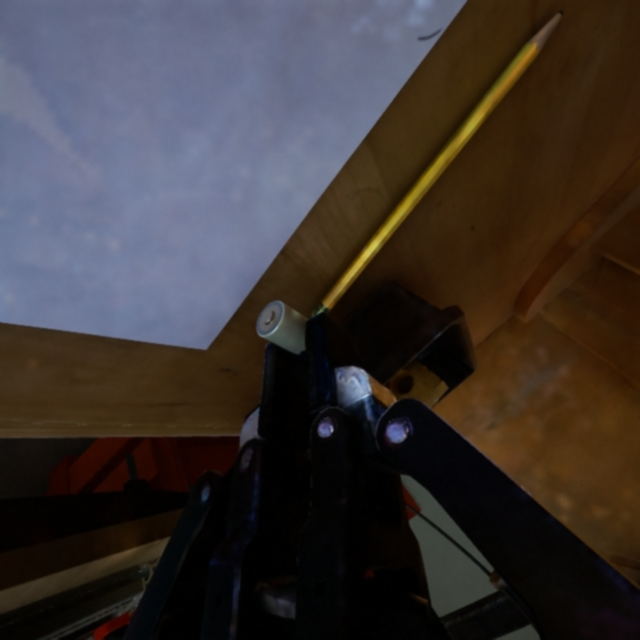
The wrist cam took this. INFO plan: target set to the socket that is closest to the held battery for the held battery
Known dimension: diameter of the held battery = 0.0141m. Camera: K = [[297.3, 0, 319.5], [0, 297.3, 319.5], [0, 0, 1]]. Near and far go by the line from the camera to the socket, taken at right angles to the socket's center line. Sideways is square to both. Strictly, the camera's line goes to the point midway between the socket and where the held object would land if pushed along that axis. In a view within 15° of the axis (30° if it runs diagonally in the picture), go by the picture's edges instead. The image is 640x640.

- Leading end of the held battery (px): (349,364)
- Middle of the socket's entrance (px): (400,381)
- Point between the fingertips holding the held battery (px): (310,340)
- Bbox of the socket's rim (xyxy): [388, 369, 413, 394]
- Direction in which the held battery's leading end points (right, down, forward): [0.63, 0.43, 0.65]
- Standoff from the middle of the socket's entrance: 56.9 mm
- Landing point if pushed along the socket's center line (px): (384,383)
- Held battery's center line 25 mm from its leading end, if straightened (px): (324,350)
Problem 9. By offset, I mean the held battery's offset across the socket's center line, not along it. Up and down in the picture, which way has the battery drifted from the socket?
Down
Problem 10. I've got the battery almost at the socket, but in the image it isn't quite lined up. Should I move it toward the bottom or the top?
top
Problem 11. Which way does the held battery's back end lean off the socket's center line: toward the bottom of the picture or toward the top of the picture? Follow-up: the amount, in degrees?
0°
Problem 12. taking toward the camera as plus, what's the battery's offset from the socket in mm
-7.9 mm
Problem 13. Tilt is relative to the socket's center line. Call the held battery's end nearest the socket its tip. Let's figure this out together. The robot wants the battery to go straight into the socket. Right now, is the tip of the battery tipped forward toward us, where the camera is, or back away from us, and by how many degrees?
Forward toward us, 15 degrees.
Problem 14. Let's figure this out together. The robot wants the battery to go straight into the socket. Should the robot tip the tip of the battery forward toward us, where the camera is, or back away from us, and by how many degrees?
Back away from us, 15 degrees.
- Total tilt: 15°
